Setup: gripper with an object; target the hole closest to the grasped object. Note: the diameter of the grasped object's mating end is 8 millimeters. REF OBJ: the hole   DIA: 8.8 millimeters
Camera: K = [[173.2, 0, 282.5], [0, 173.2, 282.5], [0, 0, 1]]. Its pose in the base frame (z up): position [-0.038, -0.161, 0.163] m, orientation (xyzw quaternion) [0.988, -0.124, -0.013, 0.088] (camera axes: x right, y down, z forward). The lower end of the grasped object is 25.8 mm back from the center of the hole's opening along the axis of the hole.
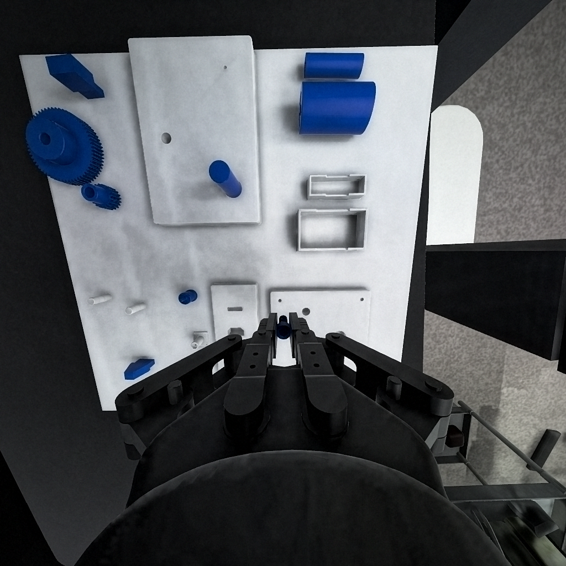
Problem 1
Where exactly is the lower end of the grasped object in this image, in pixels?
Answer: (283, 319)

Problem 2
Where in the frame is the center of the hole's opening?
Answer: (306, 311)

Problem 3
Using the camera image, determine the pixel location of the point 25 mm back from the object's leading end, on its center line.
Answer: (283, 330)

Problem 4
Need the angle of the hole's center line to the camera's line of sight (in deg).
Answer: 20.9°

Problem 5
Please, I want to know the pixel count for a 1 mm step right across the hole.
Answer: 0.9

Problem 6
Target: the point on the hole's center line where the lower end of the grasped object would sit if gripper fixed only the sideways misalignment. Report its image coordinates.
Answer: (309, 320)

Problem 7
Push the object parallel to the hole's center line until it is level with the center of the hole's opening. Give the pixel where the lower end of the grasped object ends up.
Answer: (283, 310)

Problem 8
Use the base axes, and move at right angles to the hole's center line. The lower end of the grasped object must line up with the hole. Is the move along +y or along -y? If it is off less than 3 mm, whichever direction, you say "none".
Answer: -y

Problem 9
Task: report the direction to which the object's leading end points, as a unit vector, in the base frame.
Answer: [-0.01, 0.00, -1.00]

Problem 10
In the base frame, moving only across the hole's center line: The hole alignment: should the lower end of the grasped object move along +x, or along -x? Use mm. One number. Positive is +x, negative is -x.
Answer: 24.3

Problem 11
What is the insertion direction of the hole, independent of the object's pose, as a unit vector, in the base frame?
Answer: [0.00, 0.00, -1.00]

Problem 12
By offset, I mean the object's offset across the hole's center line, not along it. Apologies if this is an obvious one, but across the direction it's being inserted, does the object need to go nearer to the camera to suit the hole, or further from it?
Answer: further

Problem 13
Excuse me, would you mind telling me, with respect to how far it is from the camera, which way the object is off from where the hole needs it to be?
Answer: Too near the camera
